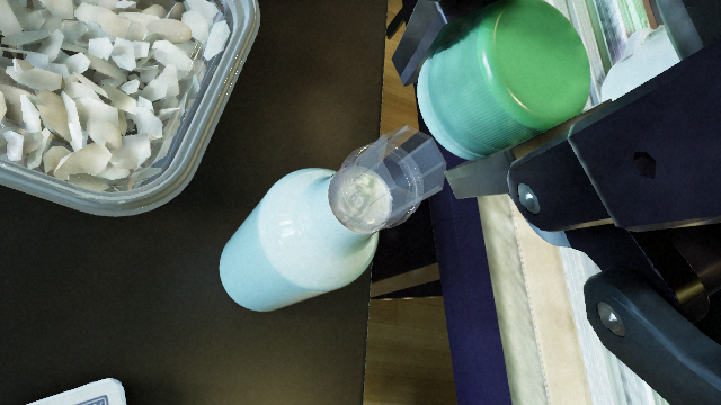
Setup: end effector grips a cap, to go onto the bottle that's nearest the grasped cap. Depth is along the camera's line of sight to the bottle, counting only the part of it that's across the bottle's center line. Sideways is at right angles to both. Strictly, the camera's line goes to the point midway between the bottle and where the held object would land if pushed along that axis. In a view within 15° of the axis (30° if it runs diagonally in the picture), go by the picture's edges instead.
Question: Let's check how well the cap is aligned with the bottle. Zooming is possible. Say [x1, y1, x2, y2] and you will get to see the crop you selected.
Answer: [260, 0, 560, 300]
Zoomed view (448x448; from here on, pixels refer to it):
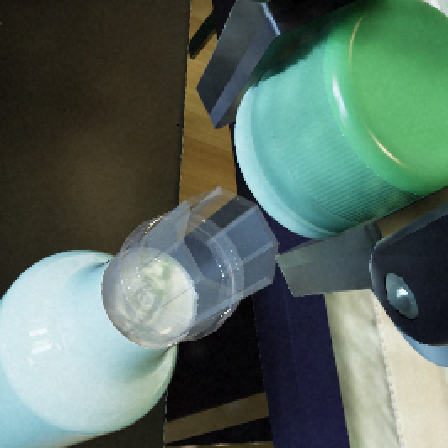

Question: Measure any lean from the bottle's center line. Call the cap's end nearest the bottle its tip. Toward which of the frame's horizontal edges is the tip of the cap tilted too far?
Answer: Toward the top edge

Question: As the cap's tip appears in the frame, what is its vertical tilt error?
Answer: Tip tilted up

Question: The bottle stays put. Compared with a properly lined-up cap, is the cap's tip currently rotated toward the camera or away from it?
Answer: The tip is rotated 6.1° away from the camera.

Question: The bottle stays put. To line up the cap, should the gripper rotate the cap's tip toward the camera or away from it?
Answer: Rotate the tip 6.1° toward the camera.
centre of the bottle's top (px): x=229, y=241
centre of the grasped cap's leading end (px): x=312, y=152
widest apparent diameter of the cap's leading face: 183 px
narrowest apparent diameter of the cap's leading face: 140 px
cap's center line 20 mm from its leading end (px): x=420, y=88
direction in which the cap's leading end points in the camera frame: [-0.40, 0.17, 0.90]
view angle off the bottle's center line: 39.4°
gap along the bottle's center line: 25.0 mm
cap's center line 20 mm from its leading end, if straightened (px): x=422, y=69
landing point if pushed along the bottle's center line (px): x=221, y=222
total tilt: 7.7°
